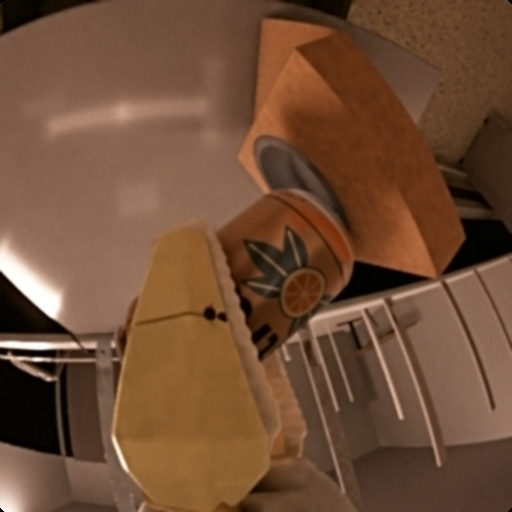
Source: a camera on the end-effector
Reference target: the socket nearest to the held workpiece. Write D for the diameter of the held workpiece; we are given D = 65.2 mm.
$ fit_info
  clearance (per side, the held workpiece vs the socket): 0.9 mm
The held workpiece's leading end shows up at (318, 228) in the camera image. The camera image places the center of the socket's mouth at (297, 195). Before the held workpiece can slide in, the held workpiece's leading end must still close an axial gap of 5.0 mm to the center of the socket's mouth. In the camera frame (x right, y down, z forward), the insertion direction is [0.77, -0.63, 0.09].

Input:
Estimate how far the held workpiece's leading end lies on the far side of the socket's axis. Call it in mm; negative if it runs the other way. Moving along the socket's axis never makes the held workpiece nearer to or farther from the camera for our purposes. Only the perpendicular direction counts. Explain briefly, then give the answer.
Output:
Leading end at (318, 228), socket at (297, 195)
Gap along the axis ≈ 5.0 mm
Pushed straight in, it lands at (324, 223)
Its miss has a component of 3.5 px closer to the camera
Scale that way ≈ 0.65 px/mm
Offset = 3.5 / 0.65 = 5.4 mm
Final answer: -5.4

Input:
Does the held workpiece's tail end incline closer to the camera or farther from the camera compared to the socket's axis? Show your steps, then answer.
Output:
If it were straight, the held workpiece would be seen about 70° from end-on
It's seen about 65° from end-on
Its tail end leans 70 - 65 = 5° closer to the camera, so its leading end points farther from the camera
Final answer: Closer

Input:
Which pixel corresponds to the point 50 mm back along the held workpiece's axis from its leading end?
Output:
(248, 288)

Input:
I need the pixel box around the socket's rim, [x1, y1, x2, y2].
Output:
[259, 145, 340, 240]

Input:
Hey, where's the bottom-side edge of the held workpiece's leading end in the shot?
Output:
(347, 266)

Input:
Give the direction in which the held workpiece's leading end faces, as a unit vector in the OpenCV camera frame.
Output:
[0.76, -0.63, 0.17]

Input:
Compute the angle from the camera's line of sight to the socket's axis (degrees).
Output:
69°

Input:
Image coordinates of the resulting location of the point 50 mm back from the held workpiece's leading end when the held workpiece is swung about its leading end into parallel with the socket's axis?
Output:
(248, 287)

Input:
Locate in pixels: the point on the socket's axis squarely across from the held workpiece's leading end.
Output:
(290, 200)
